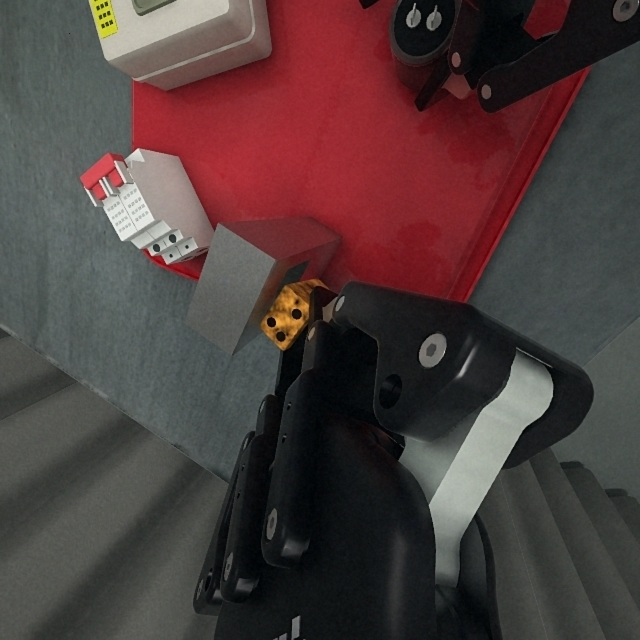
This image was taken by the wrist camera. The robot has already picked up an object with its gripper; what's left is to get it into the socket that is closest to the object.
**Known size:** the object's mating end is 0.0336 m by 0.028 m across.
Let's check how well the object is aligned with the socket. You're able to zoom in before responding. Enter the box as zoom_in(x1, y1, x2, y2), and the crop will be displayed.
zoom_in(200, 240, 330, 370)
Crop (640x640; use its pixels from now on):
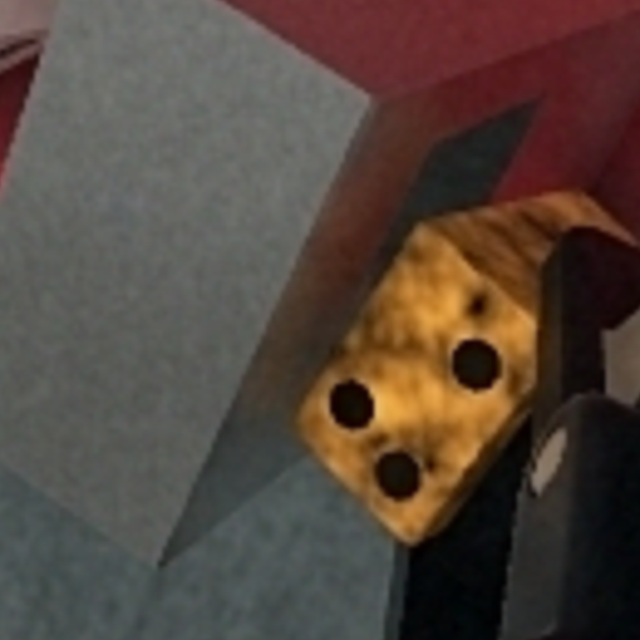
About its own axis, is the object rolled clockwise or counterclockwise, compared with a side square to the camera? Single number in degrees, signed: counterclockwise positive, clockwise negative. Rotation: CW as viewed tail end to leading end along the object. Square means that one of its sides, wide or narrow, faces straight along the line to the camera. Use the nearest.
29
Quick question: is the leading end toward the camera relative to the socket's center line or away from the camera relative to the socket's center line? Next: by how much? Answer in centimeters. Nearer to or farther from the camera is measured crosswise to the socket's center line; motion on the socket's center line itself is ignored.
Unclear from this view: somewhere between 1.10 cm toward and 0.00 cm. A closer look or another angle would help.
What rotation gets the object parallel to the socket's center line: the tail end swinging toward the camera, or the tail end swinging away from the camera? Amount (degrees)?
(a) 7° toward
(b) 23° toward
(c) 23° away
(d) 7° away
d
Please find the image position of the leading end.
[437, 299]
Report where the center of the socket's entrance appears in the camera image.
[438, 226]
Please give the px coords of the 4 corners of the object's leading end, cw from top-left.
[417, 216], [578, 183], [453, 362], [282, 427]
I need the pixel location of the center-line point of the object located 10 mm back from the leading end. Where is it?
[503, 361]
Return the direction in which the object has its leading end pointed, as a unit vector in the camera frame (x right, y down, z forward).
[-0.71, -0.67, 0.20]
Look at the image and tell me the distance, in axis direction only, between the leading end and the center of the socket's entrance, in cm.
0.57 cm
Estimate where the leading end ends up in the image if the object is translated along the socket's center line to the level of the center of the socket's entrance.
[393, 270]
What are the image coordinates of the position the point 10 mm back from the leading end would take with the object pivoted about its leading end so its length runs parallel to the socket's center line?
[515, 350]
